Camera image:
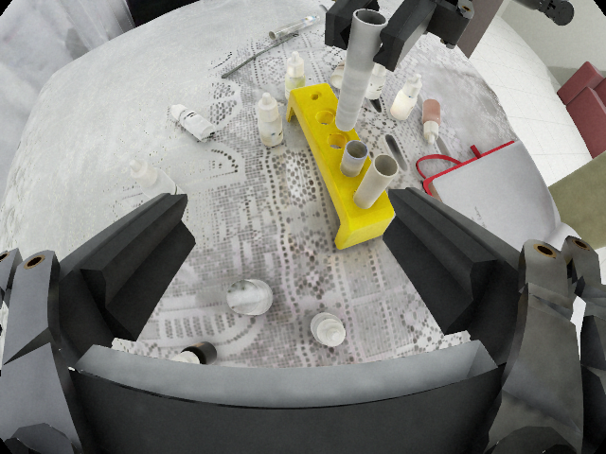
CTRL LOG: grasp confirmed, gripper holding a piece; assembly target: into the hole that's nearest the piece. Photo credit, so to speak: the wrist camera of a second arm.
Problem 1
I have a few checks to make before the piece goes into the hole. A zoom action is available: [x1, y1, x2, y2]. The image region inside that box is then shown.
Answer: [280, 60, 390, 170]
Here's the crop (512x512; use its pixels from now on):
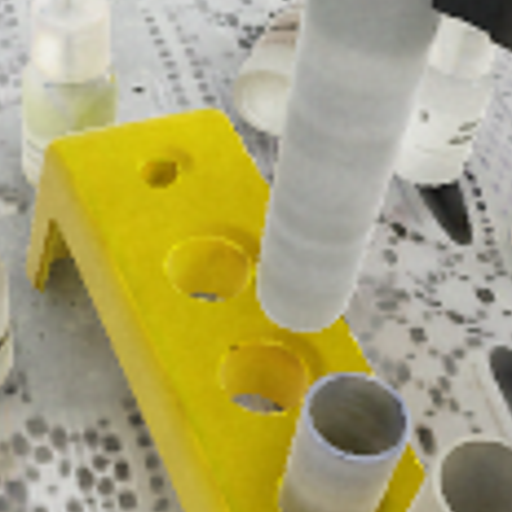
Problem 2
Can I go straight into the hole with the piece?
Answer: Not yet. Tilt the piece's back end 4 deg further from the camera, pivoting on its bottom. Move the piece 2.7 mm to the left and 1.9 mm nearer to the camera. Then slide it straight in.
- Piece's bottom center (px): (298, 305)
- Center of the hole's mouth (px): (264, 376)
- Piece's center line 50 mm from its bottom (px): (350, 98)
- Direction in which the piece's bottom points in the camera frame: [0.00, 0.21, 0.98]
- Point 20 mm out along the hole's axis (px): (281, 308)
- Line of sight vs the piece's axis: 36 deg
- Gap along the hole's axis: 19.7 mm
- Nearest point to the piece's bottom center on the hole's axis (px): (281, 309)
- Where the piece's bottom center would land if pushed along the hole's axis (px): (280, 372)
